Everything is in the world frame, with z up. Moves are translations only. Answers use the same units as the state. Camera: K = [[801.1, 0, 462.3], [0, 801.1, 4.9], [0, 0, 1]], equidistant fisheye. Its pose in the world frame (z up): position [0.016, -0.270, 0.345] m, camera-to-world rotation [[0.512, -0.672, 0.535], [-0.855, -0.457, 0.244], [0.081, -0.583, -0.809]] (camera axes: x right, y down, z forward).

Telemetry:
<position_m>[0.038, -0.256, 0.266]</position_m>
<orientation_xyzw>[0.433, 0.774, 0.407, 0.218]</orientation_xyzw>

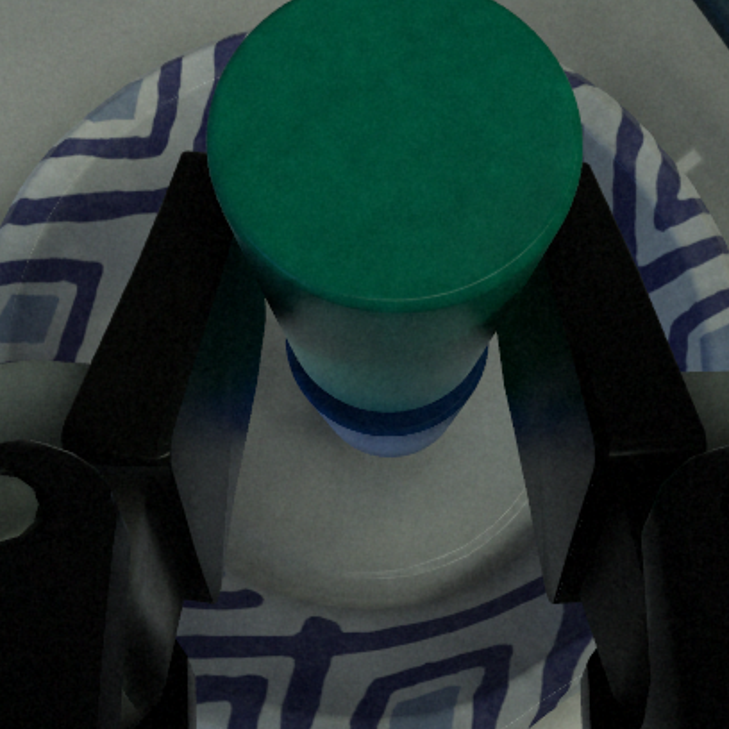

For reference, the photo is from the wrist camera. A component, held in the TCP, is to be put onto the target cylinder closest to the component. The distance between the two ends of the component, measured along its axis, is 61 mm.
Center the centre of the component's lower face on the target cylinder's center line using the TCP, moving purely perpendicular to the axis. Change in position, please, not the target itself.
[-0.002, -0.001, 0.000]
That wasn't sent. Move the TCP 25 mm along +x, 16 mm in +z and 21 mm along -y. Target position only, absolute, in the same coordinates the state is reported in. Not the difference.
[0.063, -0.277, 0.282]
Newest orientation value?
[0.433, 0.774, 0.407, 0.218]
